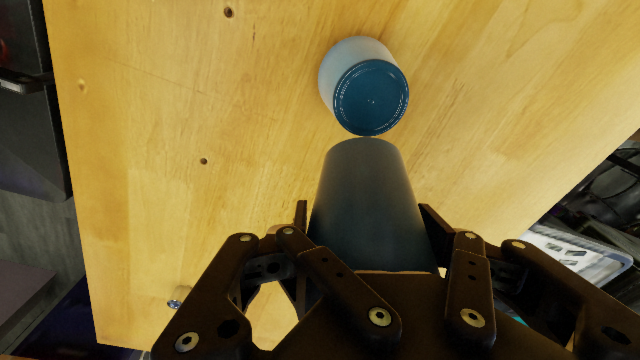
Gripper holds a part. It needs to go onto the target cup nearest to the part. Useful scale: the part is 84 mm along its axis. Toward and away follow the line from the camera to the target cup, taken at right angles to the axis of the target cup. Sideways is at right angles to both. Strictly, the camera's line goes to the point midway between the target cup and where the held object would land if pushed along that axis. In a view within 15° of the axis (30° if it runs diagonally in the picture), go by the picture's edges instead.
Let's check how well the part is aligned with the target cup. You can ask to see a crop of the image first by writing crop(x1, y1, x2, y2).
crop(210, 0, 550, 340)
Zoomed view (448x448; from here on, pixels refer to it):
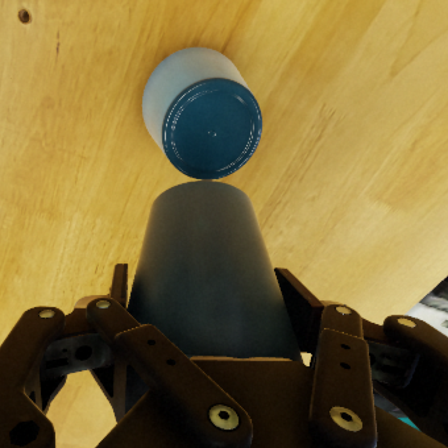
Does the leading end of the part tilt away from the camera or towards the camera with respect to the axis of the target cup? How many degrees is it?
towards, 24 degrees
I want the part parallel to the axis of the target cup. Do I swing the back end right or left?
right
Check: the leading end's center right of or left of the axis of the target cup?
left
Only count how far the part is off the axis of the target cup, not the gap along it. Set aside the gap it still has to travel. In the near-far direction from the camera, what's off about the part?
It's too far from the camera.
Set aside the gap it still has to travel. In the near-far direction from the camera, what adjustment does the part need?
Move it nearer the camera.
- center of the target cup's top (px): (212, 134)
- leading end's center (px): (200, 211)
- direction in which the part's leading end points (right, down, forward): [0.06, -0.86, 0.50]
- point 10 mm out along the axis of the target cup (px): (215, 139)
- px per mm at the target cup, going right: 1.9
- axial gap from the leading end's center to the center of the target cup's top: 21.4 mm
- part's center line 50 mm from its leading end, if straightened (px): (217, 265)
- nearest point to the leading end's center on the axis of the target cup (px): (220, 145)
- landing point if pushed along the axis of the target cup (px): (195, 194)
